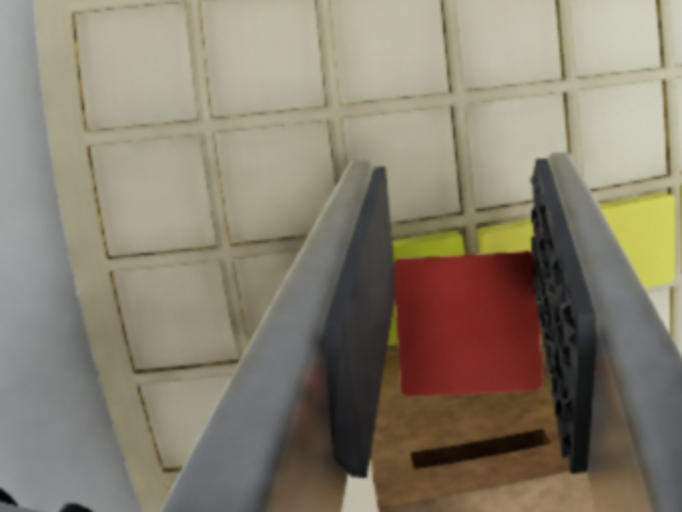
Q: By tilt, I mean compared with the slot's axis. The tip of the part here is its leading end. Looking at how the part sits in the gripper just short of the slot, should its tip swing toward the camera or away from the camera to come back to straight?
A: Its tip should swing 18° away from the camera.

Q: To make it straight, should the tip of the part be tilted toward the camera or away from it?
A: The tip should be tilted 18° away from the camera.

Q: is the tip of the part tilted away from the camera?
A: no
